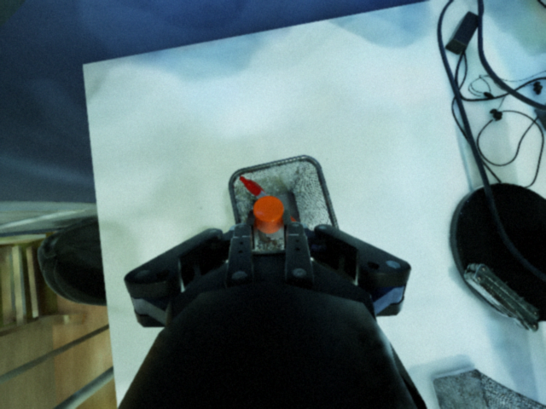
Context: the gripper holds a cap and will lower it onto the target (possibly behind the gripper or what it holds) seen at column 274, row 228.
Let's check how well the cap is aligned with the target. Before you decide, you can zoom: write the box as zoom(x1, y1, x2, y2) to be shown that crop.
zoom(210, 170, 310, 270)
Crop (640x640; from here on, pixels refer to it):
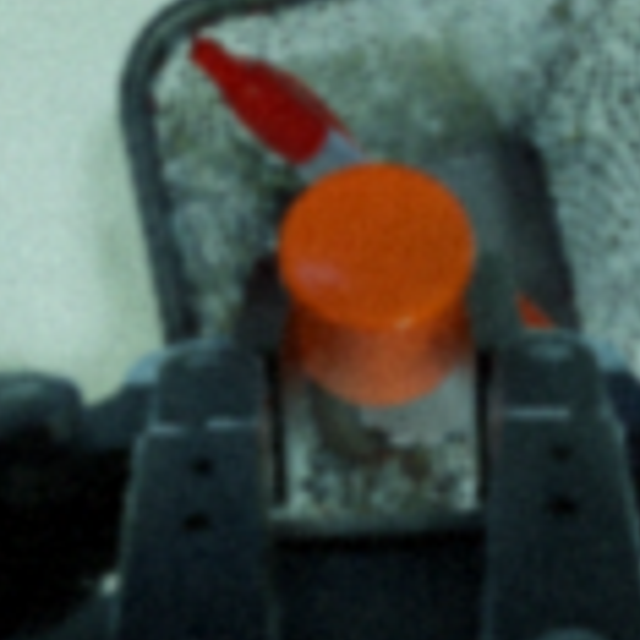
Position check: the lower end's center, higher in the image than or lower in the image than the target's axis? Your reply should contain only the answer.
higher
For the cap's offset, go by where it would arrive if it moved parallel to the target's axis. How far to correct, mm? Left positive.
-6.0 mm
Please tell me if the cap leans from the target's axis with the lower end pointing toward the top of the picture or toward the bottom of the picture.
down
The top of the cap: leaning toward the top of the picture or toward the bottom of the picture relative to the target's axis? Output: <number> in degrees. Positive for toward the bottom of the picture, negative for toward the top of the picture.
-22
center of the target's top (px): (417, 370)
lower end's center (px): (380, 323)
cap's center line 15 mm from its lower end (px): (377, 277)
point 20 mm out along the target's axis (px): (422, 365)
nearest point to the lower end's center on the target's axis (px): (419, 368)
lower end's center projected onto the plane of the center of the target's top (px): (379, 328)
